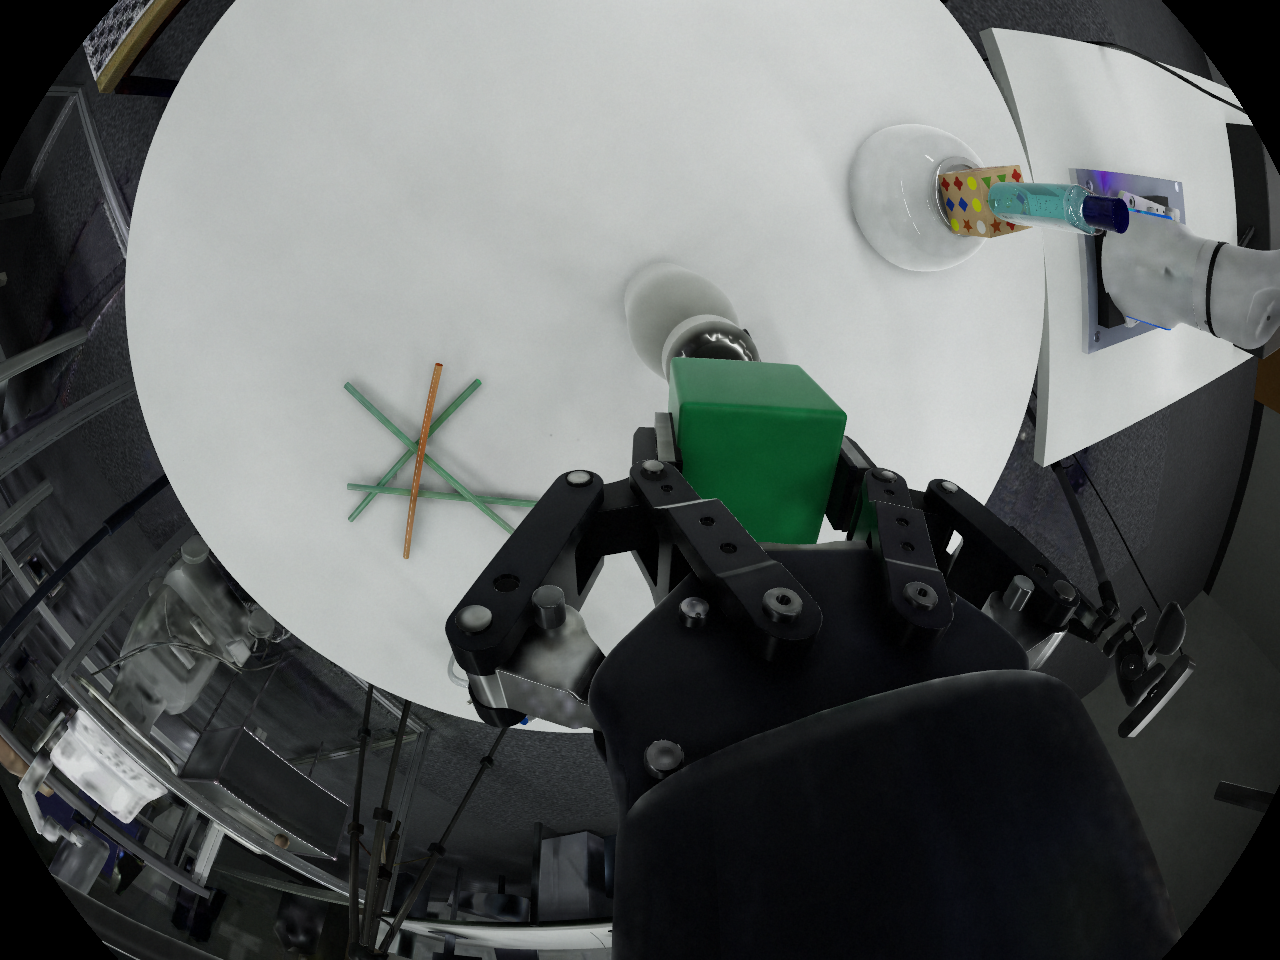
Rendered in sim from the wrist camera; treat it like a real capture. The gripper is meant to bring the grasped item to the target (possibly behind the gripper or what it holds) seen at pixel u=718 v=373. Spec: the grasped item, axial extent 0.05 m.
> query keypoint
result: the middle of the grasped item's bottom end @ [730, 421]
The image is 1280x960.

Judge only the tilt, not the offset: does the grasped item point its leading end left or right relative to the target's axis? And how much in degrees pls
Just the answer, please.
3° right
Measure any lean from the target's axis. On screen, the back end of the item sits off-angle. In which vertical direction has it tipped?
Down
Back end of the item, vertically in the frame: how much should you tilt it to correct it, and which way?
2°, up
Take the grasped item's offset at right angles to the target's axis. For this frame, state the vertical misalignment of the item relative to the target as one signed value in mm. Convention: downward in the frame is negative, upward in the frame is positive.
-11.5 mm
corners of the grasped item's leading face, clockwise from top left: [670, 355], [800, 363], [780, 479], [663, 475]
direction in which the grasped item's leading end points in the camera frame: [0.01, -0.50, 0.87]
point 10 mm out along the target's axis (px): [722, 380]
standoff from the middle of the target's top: 0.0263 m
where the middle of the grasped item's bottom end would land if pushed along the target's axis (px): [717, 399]
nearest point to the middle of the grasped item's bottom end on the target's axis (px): [731, 392]
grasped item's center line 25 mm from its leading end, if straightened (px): [746, 448]
